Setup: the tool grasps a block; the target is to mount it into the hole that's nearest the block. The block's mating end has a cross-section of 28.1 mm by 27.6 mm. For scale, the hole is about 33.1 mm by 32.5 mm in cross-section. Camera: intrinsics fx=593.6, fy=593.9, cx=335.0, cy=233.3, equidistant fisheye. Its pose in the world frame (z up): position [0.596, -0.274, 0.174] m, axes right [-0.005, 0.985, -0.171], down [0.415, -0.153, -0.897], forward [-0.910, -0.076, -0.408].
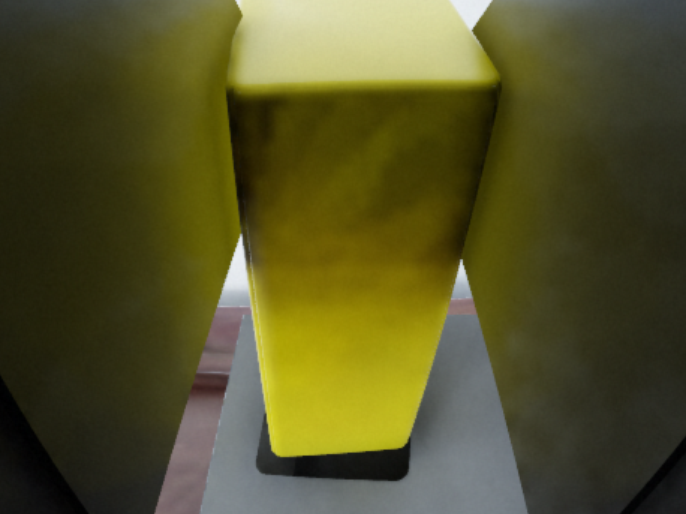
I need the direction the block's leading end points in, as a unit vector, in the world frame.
[-0.34, -0.19, -0.92]
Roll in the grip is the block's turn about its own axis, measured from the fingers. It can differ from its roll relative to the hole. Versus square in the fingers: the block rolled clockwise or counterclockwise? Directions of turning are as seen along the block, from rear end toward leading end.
Counterclockwise
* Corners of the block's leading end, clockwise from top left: [267, 345], [389, 338], [409, 448], [271, 458]
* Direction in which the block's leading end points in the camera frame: [-0.03, 0.71, 0.70]
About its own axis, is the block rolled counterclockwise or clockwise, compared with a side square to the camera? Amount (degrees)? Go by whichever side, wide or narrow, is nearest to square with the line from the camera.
Counterclockwise, 8 degrees
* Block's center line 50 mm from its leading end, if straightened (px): [281, 238]
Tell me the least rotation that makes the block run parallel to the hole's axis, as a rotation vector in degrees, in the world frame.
[10, 3, -4]
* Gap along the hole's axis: 6 mm
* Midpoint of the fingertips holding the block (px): [345, 107]
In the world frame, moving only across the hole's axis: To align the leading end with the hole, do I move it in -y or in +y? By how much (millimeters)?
0 mm
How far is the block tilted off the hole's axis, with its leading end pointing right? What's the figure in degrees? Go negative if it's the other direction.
-11
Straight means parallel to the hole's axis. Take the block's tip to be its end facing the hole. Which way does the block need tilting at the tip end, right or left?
Right
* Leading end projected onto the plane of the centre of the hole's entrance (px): [338, 407]
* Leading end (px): [334, 395]
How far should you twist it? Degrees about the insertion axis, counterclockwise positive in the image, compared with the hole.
-12
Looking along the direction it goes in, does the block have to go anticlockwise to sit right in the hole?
No
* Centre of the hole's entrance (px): [337, 407]
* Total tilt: 11 degrees
